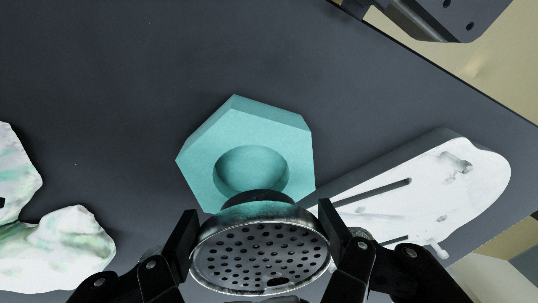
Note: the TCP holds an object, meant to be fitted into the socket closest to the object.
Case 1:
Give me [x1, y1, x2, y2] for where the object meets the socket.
[120, 90, 320, 290]
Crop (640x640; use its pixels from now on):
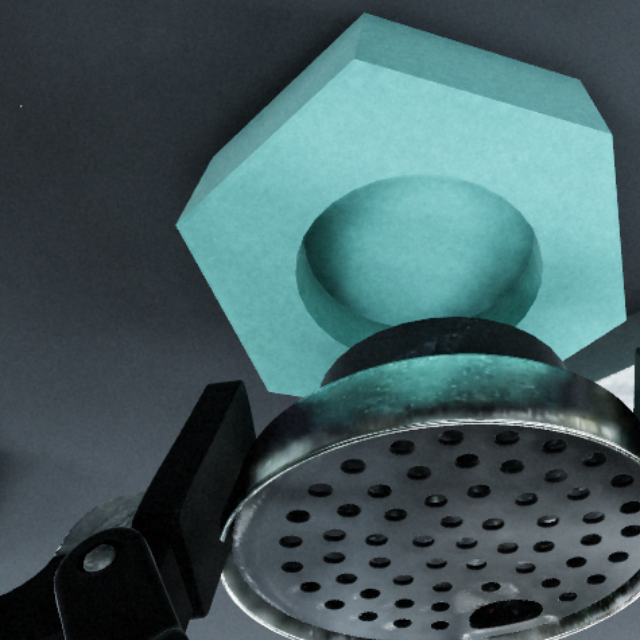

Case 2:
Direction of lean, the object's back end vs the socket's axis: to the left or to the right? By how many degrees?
0 degrees

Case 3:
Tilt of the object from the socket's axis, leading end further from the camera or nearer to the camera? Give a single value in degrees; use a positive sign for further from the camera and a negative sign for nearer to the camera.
-1

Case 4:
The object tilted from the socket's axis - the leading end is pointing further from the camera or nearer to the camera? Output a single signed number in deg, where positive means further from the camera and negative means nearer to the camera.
-1

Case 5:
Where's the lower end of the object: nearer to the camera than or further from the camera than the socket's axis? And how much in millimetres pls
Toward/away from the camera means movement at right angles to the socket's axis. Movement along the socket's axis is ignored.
14 mm further

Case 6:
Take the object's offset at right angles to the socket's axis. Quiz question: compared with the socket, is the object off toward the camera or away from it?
Away from it
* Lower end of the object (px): [446, 406]
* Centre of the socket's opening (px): [421, 278]
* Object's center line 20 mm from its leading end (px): [451, 483]
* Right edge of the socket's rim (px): [542, 272]
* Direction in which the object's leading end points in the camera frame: [-0.09, -0.56, 0.83]
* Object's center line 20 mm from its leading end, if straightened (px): [450, 481]
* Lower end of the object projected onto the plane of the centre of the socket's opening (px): [441, 316]
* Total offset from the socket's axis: 15 mm
